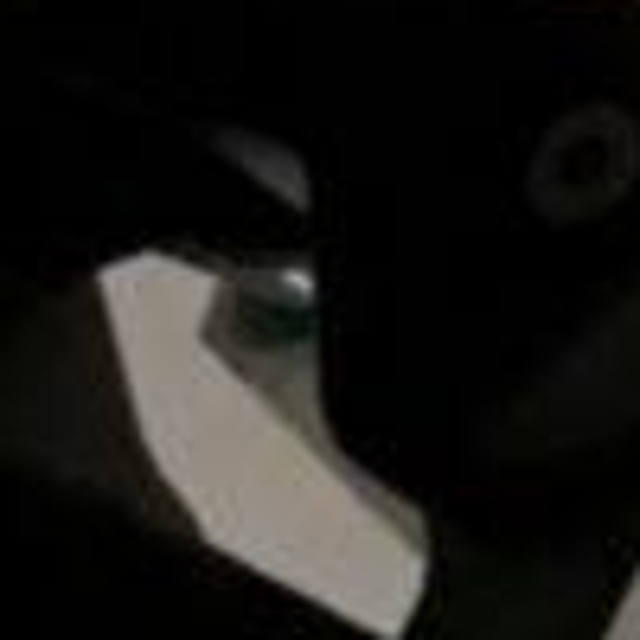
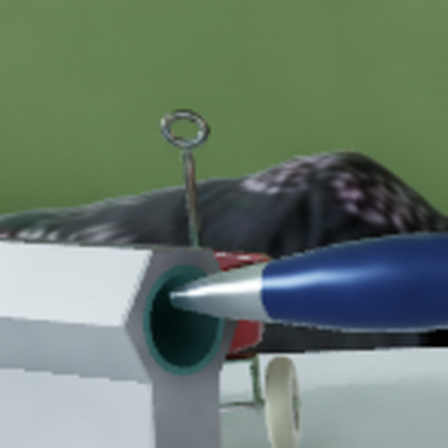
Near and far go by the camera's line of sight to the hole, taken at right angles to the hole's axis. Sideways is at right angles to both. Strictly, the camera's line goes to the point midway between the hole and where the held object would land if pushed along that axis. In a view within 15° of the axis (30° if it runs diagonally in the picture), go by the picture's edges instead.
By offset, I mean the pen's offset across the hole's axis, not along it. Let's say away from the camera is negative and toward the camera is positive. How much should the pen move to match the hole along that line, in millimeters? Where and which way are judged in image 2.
-2.3 mm

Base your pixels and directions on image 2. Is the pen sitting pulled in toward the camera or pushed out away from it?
Pulled in toward the camera, 2.3 mm.

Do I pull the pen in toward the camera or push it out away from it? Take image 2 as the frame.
Push it out away from the camera, 2.3 mm.

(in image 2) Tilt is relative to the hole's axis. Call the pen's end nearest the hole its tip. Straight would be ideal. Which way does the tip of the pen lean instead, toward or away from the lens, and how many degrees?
Toward the lens, 7.4°

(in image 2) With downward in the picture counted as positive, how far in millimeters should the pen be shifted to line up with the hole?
+2.7 mm

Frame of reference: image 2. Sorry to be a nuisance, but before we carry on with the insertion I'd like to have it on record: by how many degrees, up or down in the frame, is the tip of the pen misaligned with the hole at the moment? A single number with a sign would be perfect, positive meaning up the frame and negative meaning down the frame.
-6.6°
